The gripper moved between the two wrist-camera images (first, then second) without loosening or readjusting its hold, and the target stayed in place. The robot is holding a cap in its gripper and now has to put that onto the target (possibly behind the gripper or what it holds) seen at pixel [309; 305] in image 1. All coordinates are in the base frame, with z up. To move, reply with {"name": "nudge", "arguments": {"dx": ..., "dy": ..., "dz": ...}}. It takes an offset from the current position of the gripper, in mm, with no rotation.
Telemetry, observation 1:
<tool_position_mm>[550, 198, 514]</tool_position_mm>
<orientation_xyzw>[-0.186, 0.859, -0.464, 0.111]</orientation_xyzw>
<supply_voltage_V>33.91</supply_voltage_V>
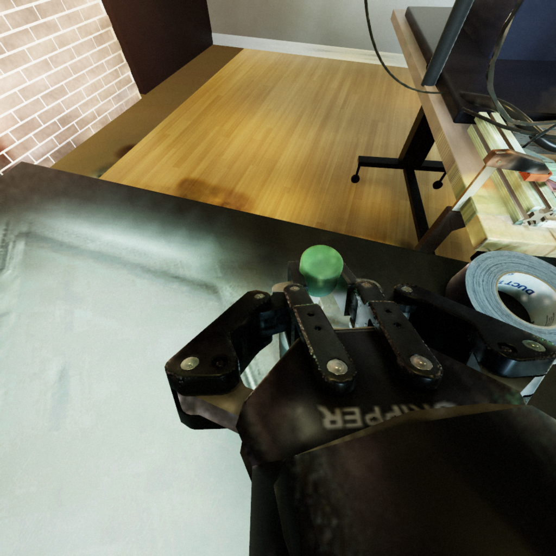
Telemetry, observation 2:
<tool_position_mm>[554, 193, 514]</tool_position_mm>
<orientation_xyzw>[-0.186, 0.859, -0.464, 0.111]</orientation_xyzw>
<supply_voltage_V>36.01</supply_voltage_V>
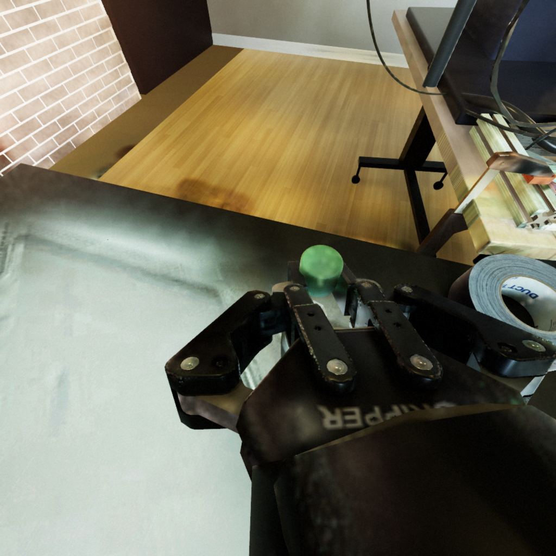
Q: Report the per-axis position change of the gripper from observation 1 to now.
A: [4, -5, 0]

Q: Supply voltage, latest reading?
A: 36.01 V

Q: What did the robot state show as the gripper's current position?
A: [554, 193, 514]

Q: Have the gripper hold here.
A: {"name": "nudge", "arguments": {"dx": 0, "dy": 0, "dz": 0}}
